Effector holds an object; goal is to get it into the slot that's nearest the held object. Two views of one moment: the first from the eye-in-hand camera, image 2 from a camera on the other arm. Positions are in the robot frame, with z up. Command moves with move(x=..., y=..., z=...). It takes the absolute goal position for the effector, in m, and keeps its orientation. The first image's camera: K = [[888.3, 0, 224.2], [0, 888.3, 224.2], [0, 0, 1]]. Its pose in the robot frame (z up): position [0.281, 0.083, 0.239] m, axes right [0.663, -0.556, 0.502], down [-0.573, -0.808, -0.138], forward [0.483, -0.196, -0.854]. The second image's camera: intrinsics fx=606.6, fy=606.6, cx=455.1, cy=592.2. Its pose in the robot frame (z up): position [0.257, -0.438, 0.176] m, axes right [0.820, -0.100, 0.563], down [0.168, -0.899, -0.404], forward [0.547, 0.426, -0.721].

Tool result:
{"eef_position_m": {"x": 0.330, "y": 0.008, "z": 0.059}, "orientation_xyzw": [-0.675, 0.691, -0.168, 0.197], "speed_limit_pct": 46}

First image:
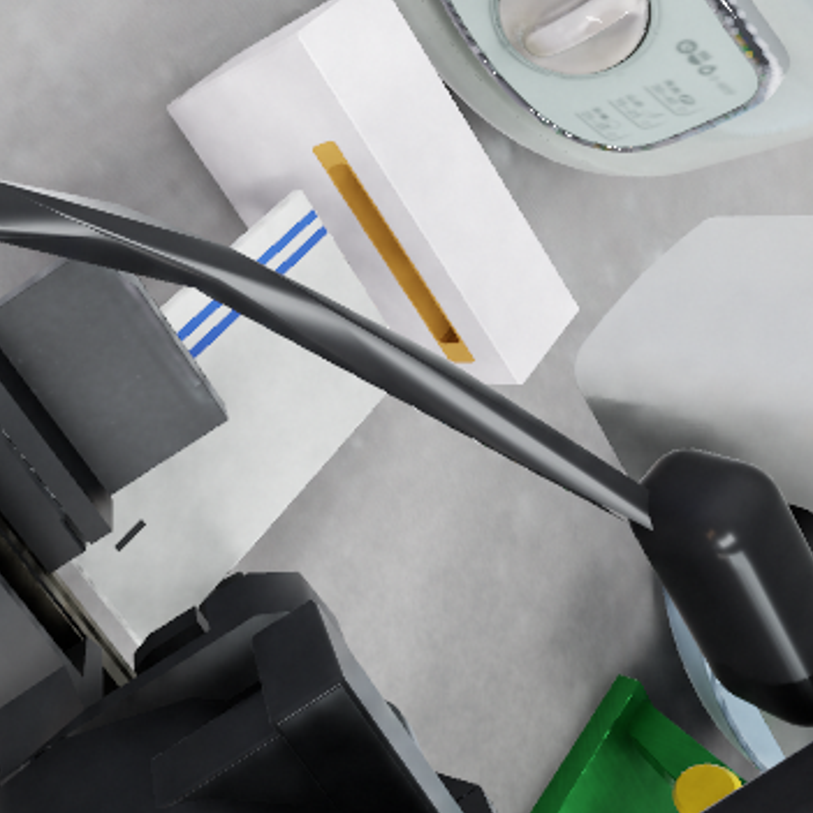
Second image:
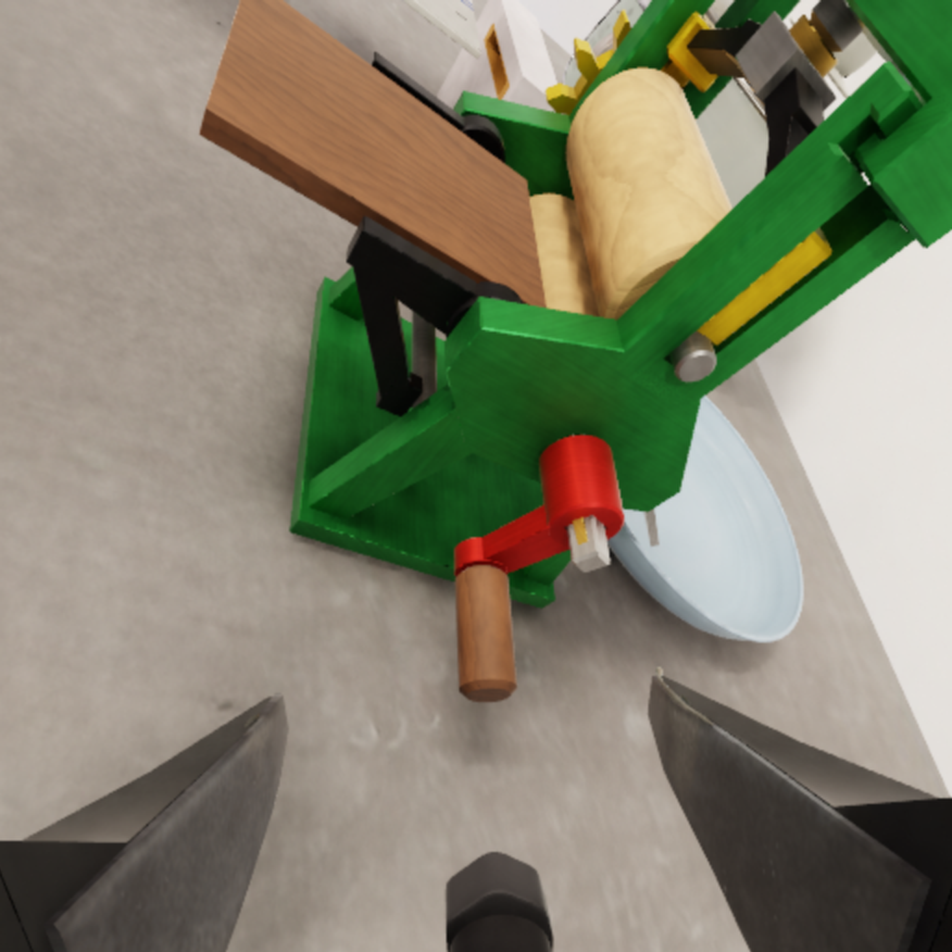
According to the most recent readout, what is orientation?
[-0.675, 0.691, -0.168, 0.197]
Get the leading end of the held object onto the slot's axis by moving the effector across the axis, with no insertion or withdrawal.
move(x=0.330, y=0.003, z=0.055)
